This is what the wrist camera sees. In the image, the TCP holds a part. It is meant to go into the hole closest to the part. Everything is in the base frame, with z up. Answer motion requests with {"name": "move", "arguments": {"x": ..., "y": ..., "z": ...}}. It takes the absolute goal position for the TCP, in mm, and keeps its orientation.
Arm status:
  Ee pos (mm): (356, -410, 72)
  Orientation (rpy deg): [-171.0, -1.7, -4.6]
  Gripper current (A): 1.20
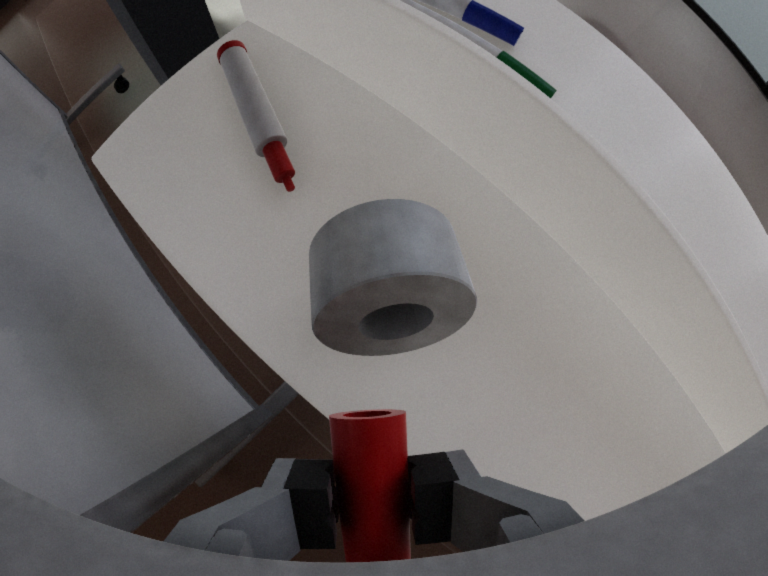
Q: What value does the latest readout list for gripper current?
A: 1.20 A
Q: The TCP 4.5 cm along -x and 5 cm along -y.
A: {"name": "move", "arguments": {"x": 311, "y": -460, "z": 72}}
